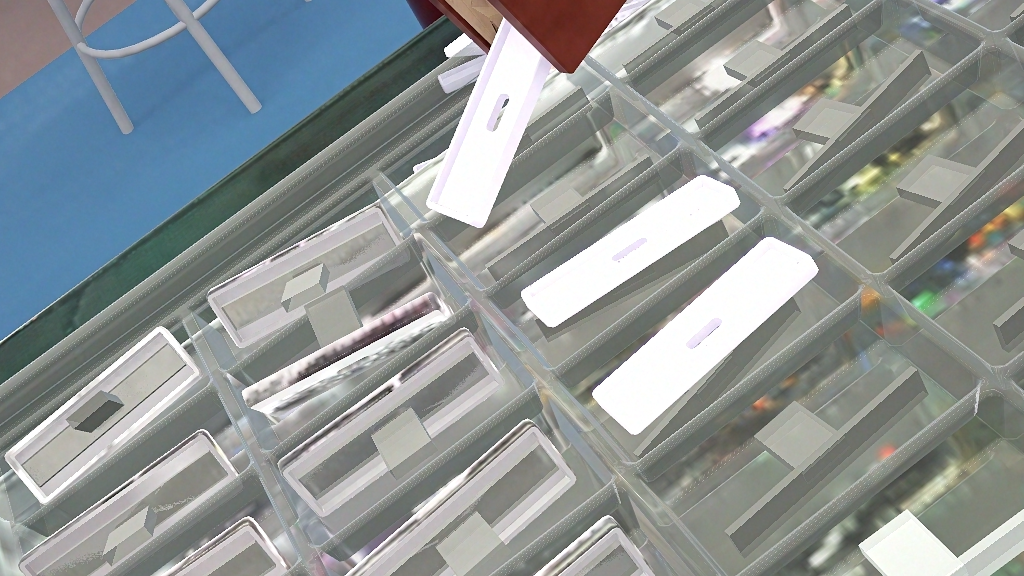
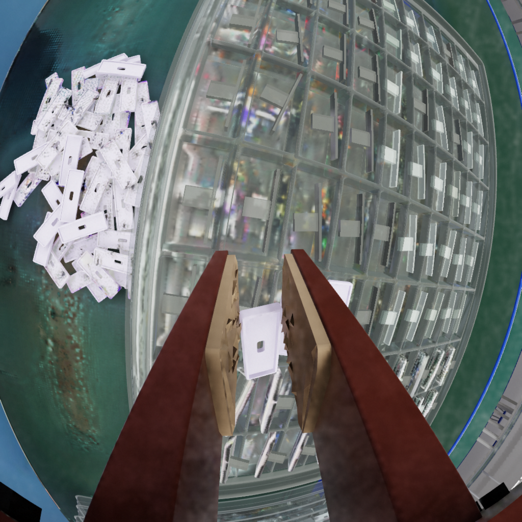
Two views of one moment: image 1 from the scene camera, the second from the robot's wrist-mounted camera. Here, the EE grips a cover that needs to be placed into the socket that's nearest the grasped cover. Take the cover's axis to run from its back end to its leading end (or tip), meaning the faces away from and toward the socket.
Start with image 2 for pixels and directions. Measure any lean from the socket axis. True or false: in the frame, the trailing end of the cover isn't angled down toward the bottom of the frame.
False

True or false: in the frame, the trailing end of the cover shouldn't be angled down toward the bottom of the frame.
True

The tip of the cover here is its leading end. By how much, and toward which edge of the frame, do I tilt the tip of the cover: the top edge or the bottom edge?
25° toward the bottom edge

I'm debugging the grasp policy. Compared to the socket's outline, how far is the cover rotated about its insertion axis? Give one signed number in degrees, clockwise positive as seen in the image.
-18°

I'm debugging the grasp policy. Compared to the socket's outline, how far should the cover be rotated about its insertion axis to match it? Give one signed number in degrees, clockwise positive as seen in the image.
18°

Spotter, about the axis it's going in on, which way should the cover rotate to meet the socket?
Clockwise

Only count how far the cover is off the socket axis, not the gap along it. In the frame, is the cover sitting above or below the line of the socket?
Below

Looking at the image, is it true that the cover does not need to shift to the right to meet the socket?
Yes

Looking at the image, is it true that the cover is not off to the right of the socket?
No
